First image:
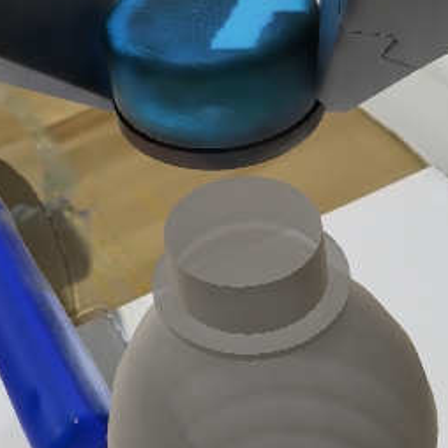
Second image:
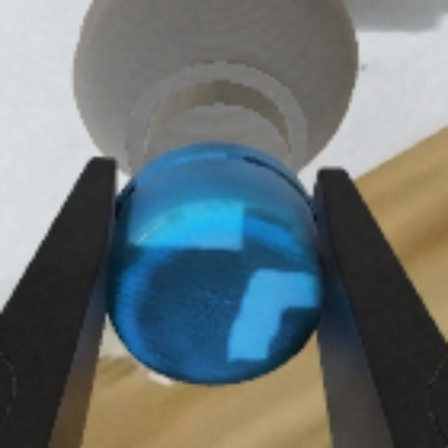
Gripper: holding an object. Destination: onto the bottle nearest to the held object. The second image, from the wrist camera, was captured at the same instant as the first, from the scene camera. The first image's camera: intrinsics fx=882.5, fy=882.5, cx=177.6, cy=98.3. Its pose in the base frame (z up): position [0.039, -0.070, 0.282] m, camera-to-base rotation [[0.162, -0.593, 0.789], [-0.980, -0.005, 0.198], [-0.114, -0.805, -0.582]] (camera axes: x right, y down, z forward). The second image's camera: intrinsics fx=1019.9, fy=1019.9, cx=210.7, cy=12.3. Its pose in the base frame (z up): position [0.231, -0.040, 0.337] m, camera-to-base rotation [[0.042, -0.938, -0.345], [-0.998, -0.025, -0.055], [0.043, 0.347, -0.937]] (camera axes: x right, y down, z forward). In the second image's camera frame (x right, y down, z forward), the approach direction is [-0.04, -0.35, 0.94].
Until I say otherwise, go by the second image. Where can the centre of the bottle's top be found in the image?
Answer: (217, 170)
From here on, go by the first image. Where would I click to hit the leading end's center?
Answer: (220, 100)
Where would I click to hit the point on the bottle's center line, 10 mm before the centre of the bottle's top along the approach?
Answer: (237, 181)
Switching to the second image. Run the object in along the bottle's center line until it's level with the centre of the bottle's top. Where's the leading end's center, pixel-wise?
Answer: (207, 158)
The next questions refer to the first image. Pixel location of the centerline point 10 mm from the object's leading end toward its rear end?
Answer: (213, 45)
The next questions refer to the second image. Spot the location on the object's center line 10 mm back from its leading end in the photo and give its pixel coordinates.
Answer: (216, 274)
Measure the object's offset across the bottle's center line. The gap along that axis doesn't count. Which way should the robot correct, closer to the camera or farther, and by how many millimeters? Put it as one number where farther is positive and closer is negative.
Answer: +3 mm
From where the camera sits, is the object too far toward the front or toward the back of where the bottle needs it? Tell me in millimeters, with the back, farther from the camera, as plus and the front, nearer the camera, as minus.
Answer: -3 mm
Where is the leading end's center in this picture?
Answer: (213, 235)
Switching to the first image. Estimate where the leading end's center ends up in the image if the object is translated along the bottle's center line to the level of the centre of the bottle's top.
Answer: (232, 216)
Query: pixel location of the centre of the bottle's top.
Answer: (242, 227)
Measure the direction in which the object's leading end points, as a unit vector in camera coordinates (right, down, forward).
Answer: [0.12, 0.80, 0.59]
